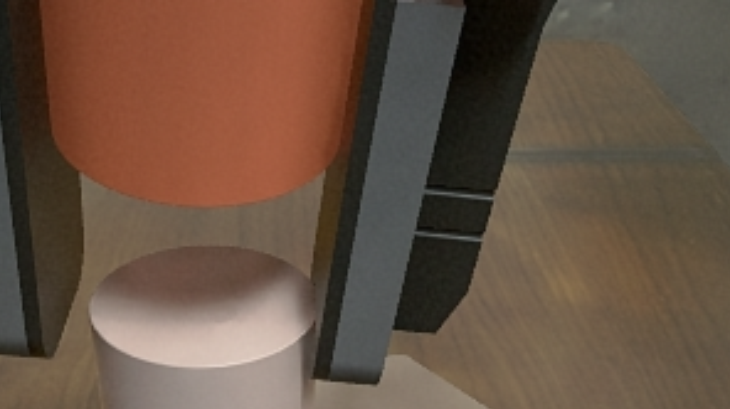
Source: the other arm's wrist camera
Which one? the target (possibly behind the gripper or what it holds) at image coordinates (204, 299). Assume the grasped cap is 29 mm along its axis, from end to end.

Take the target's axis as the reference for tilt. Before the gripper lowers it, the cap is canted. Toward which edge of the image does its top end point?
Right
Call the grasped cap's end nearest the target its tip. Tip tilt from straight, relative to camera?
9° away from the camera.
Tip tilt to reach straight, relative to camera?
9° toward the camera.
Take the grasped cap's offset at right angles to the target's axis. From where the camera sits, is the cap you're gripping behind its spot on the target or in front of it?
Behind
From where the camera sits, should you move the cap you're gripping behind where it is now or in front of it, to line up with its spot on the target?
In front
